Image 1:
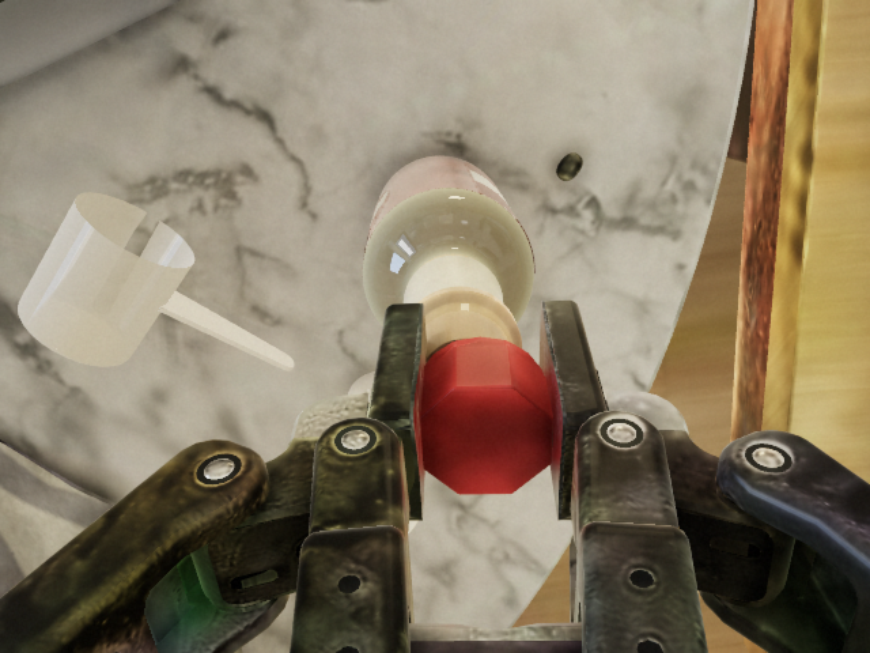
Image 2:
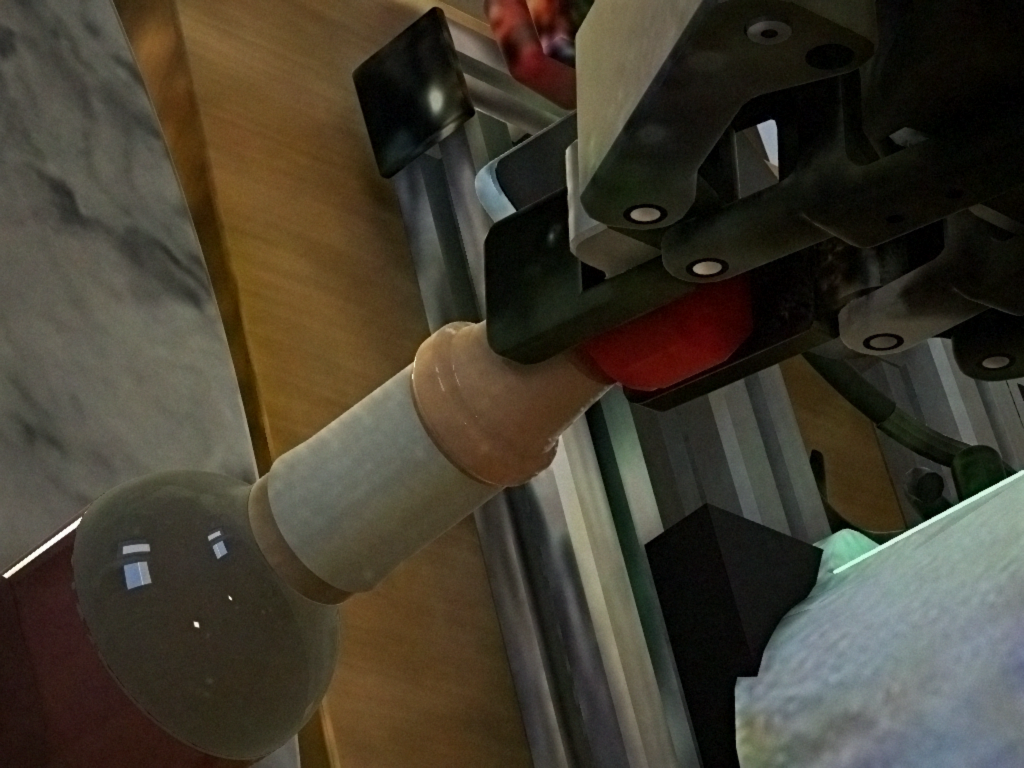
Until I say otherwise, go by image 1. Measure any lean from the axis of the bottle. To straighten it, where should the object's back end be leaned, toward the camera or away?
It should be leaned toward the camera.

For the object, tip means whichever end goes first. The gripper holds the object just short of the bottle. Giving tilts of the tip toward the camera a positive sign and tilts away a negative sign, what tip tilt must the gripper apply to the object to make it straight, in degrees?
-13°

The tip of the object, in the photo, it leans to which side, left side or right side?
right

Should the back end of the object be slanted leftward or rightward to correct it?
It should be slanted rightward.

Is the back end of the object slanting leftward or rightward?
It slants leftward.

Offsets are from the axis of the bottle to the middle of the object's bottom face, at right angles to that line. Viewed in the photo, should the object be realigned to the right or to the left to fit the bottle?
Left

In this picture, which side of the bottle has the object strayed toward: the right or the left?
It has strayed toward the right.

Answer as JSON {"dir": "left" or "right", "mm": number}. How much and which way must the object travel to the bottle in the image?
{"dir": "left", "mm": 2.6}
